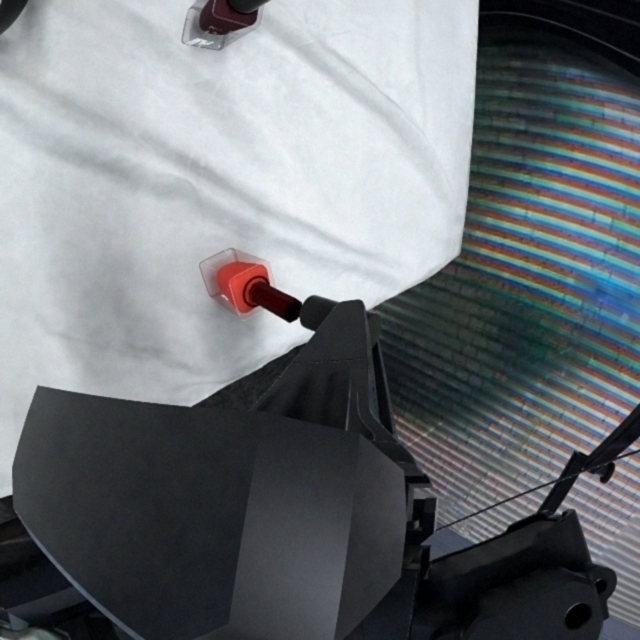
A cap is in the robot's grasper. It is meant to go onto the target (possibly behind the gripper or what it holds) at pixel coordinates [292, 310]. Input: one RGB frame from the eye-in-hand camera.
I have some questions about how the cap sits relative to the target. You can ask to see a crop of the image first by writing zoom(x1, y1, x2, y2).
zoom(260, 250, 390, 380)
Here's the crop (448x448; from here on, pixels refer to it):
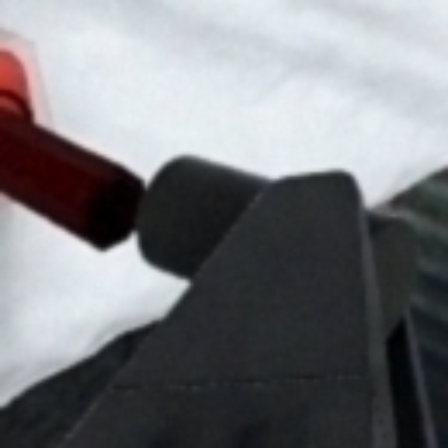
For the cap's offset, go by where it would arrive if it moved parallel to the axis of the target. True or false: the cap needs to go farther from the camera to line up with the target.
False
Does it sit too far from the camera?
Yes.
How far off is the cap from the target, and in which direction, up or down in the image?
4 mm up
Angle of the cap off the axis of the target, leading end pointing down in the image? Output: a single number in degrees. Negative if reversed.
+6
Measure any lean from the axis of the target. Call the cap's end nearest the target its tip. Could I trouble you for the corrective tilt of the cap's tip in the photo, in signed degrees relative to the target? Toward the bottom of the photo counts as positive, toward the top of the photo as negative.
-6°
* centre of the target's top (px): (113, 209)
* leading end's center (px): (175, 212)
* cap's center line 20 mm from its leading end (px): (290, 252)
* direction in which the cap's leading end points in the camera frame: [-0.76, -0.27, 0.59]
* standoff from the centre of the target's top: 6 mm
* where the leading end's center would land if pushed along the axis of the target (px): (146, 197)
